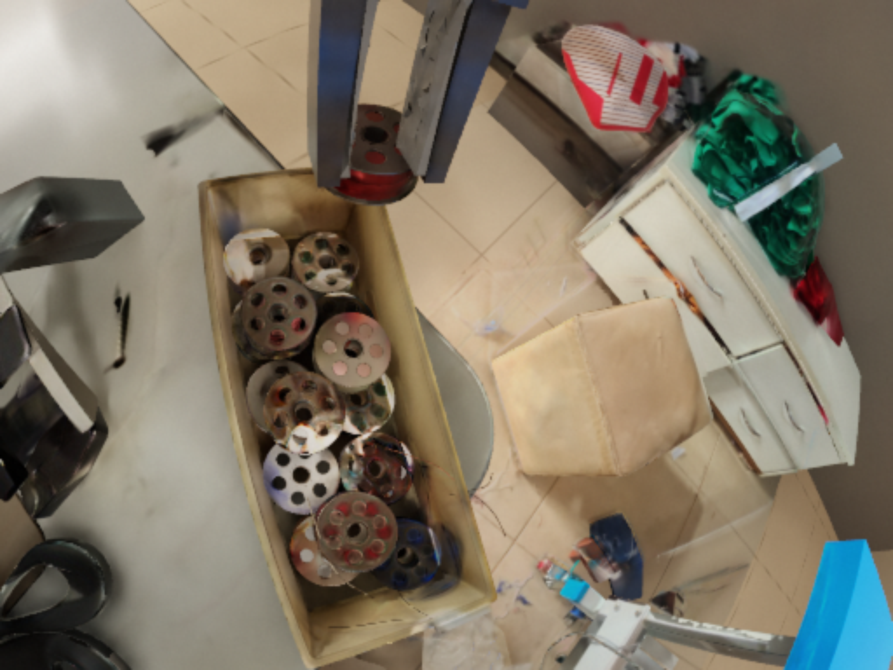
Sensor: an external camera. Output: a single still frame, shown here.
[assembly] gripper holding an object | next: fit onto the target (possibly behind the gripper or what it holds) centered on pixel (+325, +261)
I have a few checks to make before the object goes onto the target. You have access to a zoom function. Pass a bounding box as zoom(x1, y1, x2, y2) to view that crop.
zoom(170, 70, 470, 370)
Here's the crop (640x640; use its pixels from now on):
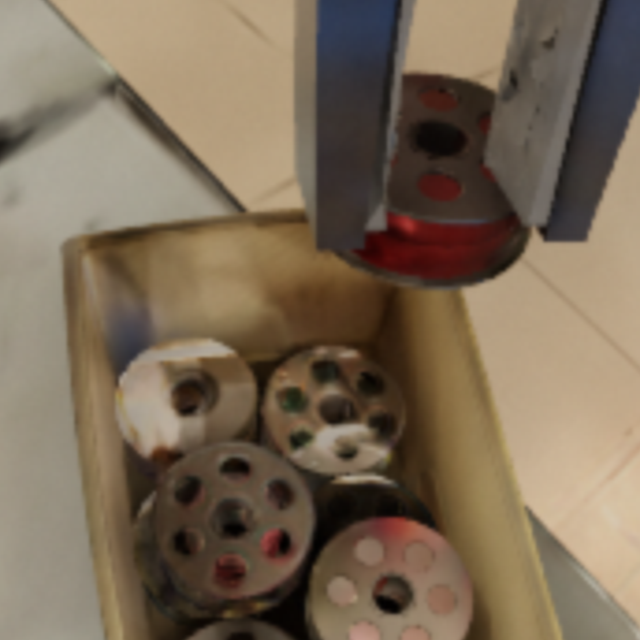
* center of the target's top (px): (334, 407)
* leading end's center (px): (421, 210)
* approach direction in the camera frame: [-0.35, 0.30, 0.89]
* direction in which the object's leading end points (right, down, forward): [-0.31, 0.43, 0.85]
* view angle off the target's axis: 28 degrees
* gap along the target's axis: 62 mm
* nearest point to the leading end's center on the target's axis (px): (394, 173)
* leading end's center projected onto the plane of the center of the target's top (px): (352, 435)

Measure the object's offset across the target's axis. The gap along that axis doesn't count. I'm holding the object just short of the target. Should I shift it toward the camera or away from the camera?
I should shift it away from the camera.

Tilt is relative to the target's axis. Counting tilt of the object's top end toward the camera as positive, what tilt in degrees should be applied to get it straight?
7°
